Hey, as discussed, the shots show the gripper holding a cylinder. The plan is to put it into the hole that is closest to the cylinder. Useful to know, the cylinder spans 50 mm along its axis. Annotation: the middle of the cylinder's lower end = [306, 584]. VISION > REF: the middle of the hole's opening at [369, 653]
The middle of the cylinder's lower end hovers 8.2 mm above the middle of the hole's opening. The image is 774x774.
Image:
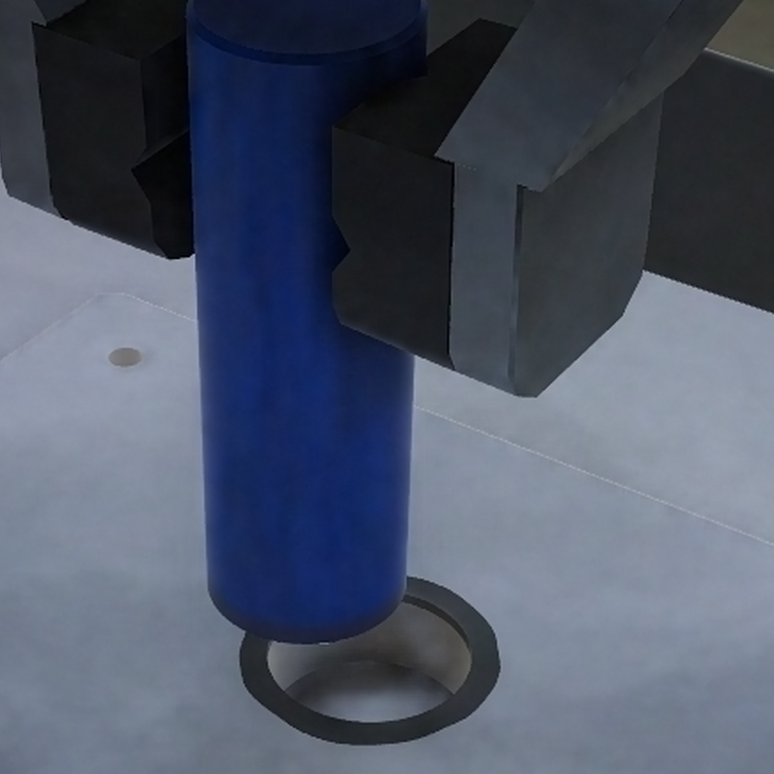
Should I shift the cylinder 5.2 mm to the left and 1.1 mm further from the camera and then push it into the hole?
No. That move goes the wrong way. Move the cylinder 5.2 mm to the right and 1.1 mm further from the camera. Then guide it straight in.
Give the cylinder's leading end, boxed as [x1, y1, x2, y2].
[207, 522, 406, 649]
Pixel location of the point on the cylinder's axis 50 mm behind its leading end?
[305, 3]
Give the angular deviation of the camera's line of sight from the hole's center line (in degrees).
50°
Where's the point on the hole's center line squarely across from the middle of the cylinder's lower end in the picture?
[370, 576]
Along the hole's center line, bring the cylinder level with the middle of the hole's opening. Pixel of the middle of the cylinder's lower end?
[306, 661]
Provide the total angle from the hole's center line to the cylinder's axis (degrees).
1°
